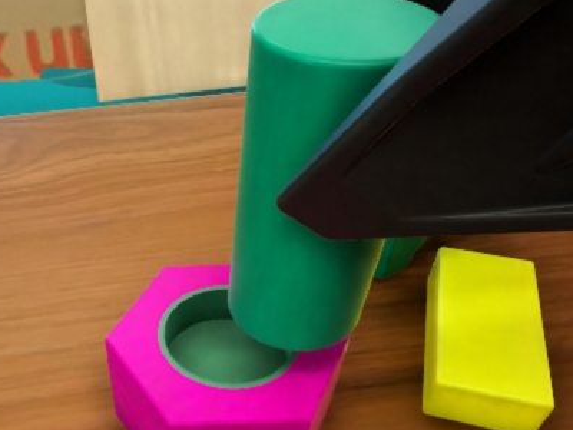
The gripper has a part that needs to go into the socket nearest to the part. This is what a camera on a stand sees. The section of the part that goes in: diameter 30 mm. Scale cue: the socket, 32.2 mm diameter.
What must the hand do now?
Shift the part 1.41 cm left. Then push it straight in.
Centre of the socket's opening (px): (228, 332)
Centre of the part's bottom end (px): (292, 304)
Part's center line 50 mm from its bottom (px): (330, 89)
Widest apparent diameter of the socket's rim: 130 px
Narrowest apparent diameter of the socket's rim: 93 px
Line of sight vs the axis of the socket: 44°
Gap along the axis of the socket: 1.22 cm
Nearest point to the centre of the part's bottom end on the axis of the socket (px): (231, 297)
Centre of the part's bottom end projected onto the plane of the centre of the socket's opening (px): (285, 340)
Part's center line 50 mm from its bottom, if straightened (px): (333, 88)
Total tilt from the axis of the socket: 1°
